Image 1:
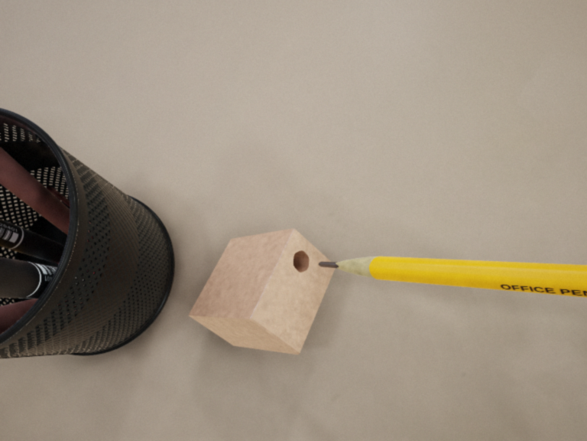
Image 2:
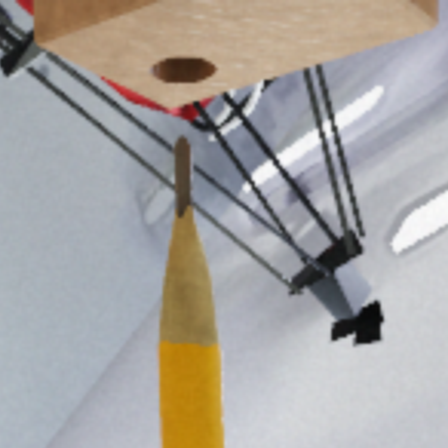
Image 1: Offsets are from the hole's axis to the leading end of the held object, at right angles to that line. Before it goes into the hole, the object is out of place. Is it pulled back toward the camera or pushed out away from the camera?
Pushed out
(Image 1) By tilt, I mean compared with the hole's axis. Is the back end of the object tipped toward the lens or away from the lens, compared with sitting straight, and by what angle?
Away from the lens, 2°
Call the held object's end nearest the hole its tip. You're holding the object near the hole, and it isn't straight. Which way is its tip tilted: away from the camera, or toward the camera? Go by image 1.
toward
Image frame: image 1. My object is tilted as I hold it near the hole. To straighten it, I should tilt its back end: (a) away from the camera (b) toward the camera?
b
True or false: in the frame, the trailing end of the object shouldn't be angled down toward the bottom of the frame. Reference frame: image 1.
True
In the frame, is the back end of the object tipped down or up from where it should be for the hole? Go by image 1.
down
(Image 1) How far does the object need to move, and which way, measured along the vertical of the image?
1.5 mm toward the top
